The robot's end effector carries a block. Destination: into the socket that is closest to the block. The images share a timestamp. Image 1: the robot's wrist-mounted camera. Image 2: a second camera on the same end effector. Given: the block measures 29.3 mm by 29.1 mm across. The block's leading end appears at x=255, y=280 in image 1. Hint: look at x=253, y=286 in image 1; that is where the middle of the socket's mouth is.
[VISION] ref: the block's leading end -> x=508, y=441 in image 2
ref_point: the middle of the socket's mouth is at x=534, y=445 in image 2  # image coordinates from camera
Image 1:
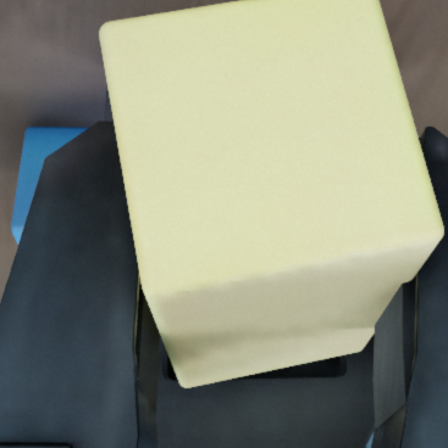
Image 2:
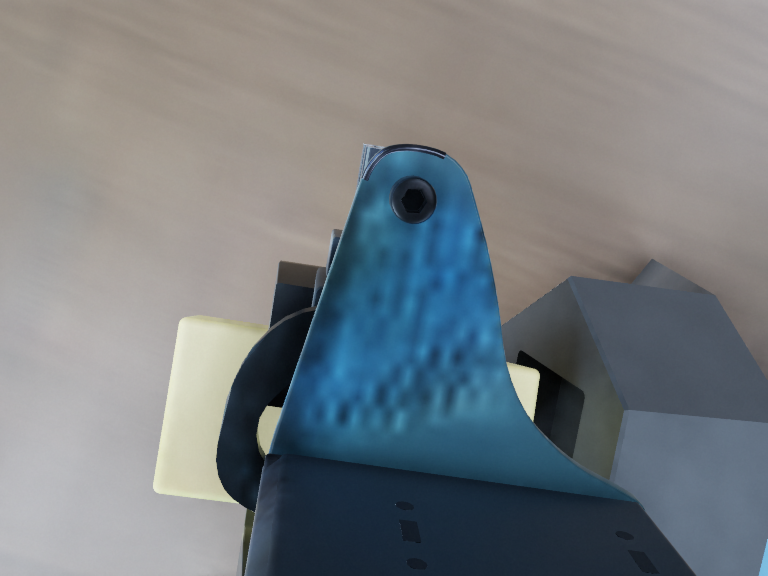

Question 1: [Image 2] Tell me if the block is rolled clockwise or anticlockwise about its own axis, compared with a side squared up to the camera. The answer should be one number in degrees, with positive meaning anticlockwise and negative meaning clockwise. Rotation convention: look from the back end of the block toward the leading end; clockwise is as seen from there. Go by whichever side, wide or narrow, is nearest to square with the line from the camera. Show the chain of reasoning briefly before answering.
Across its leading end, its midline runs from x=496, y=519 to x=519, y=364
Square to the camera, that would run from x=498, y=521 to x=516, y=364
So it's rolled about 7° clockwise
So: -7
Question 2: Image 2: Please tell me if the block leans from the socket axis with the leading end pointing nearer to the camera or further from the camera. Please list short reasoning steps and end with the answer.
If it were straight, the block would be seen about 66° from end-on
It's seen about 74° from end-on
Its back end leans 74 - 66 = 8° further from the camera, so its leading end points nearer to the camera
So: Nearer
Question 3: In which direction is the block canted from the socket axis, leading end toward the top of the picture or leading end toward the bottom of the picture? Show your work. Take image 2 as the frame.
Leading end at x=508, y=441
50 mm back along its center line: x=240, y=404
If it were straight, that would be at x=240, y=419
The difference has a component of 15.6 px toward the top of the picture
At about 5.74 px/mm, that's 15.6 / 5.74 = 2.7 mm
Its back end leans asin(2.7 / 50) = 3° that way, so its leading end points toward the bottom of the picture
So: Down
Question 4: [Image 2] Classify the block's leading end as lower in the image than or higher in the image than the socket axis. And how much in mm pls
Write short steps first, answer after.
Leading end at x=508, y=441, socket at x=534, y=445
Gap along the axis ≈ 5.3 mm
Pushed straight in, it lands at x=533, y=443
Its miss has a component of 1.2 px toward the top of the picture
Scale that way ≈ 5.39 px/mm
Offset = 1.2 / 5.39 = 0.2 mm
So: Higher, 0.2 mm
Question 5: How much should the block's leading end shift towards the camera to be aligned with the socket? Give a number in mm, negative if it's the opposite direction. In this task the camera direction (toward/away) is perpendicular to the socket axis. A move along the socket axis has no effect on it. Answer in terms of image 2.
0.3
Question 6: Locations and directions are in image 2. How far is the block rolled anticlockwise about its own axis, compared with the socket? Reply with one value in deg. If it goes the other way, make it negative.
11
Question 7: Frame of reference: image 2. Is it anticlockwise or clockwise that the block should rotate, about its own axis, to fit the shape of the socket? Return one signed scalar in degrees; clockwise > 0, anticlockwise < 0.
11
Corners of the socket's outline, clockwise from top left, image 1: x=163, y=198, x=341, y=196, x=347, y=376, x=162, y=380
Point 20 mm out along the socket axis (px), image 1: x=255, y=272
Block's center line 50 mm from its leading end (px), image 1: x=263, y=167
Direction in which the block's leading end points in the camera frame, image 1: [-0.06, 0.34, 0.94]
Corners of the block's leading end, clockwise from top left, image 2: x=499, y=359, x=542, y=370, x=518, y=539, x=478, y=502
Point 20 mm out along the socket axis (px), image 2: x=434, y=436
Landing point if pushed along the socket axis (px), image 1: x=254, y=284
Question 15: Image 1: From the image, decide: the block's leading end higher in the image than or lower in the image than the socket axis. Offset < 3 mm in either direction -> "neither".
neither
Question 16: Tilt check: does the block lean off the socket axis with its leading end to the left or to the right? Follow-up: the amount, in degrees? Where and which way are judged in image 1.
0°
